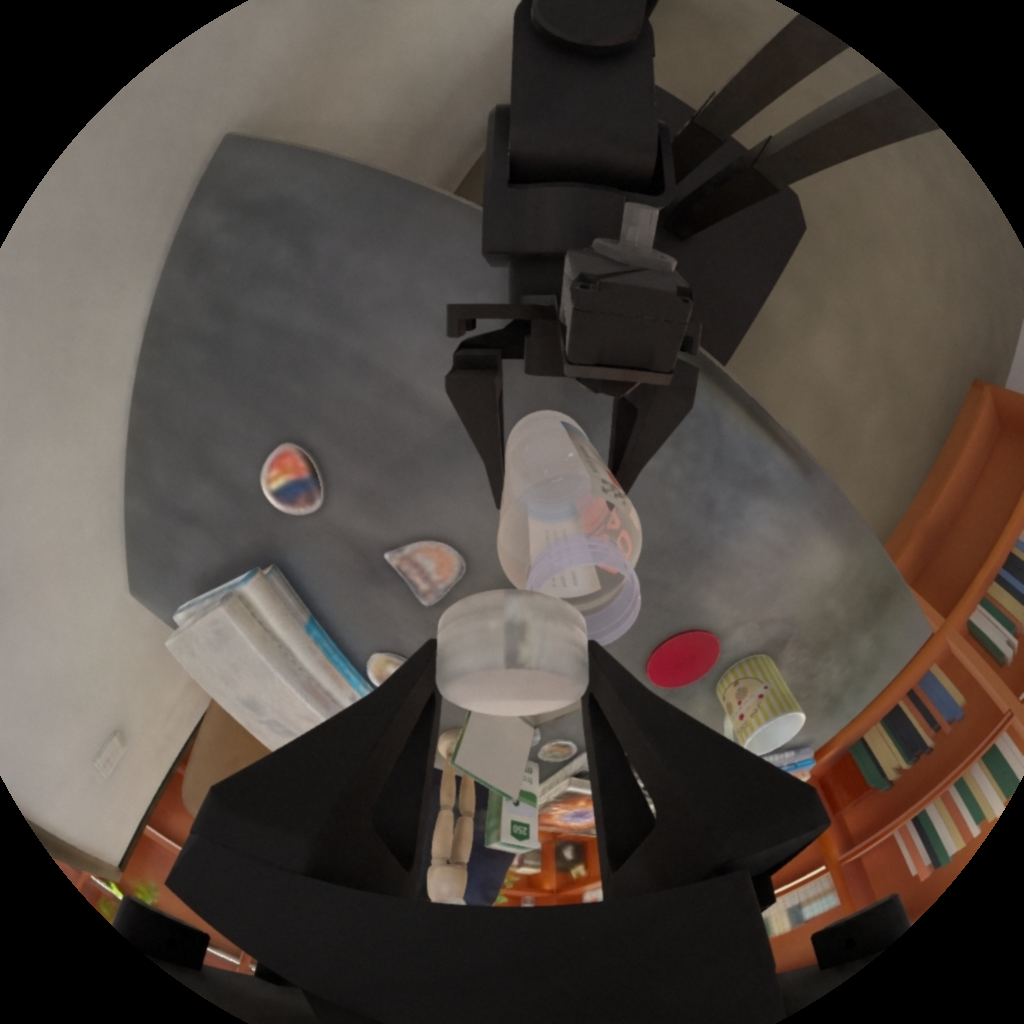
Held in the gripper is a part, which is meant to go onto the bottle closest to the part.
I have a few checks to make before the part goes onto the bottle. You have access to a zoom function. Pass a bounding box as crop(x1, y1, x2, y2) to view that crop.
crop(250, 400, 720, 870)
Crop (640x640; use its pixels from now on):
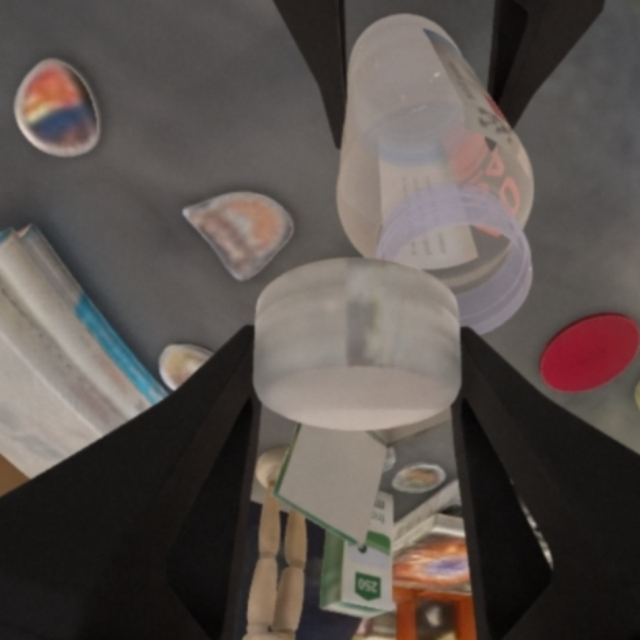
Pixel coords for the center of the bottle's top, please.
(457, 286)
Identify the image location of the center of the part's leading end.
(357, 312)
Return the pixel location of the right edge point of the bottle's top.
(533, 276)
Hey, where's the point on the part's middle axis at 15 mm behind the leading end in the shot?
(357, 377)
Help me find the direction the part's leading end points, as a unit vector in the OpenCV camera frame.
[0.00, -0.68, 0.74]
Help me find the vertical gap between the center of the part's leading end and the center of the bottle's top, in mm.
8.0
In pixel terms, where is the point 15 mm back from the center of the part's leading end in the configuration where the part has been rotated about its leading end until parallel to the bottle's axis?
(355, 363)
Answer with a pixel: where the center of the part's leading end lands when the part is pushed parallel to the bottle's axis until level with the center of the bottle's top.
(357, 289)
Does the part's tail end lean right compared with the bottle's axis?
no
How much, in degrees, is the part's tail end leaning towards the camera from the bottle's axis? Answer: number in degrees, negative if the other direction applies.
-18
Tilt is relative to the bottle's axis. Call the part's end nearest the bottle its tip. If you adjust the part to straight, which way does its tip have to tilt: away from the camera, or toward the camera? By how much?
Away from the camera, 18 degrees
